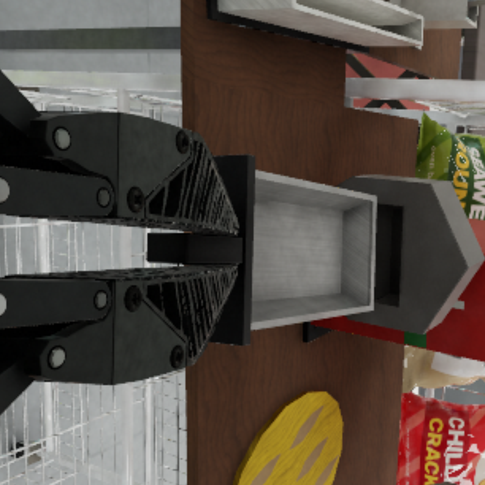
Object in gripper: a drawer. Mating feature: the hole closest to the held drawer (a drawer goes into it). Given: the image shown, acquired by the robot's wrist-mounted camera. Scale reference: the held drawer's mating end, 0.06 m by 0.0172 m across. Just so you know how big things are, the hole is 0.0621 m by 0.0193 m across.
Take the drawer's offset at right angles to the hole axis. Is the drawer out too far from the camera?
No
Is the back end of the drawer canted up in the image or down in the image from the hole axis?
Up
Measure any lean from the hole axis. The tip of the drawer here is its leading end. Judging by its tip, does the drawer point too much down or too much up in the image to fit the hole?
down
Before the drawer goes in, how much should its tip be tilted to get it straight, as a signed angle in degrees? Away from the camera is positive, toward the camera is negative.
-4°
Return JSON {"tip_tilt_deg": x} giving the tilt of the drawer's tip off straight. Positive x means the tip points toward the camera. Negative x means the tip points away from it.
{"tip_tilt_deg": -4}
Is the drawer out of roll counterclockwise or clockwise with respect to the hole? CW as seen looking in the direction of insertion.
Counterclockwise
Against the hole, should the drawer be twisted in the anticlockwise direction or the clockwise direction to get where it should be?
clockwise
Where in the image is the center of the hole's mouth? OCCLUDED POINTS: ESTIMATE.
(387, 255)
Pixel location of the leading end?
(361, 252)
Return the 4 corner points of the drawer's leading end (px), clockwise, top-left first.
(348, 196), (377, 195), (373, 310), (345, 308)
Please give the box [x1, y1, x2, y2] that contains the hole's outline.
[371, 203, 403, 307]
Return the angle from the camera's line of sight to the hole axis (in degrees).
30°
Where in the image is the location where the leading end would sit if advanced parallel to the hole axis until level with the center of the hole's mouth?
(399, 240)
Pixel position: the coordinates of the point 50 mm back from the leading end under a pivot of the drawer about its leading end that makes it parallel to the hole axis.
(303, 270)
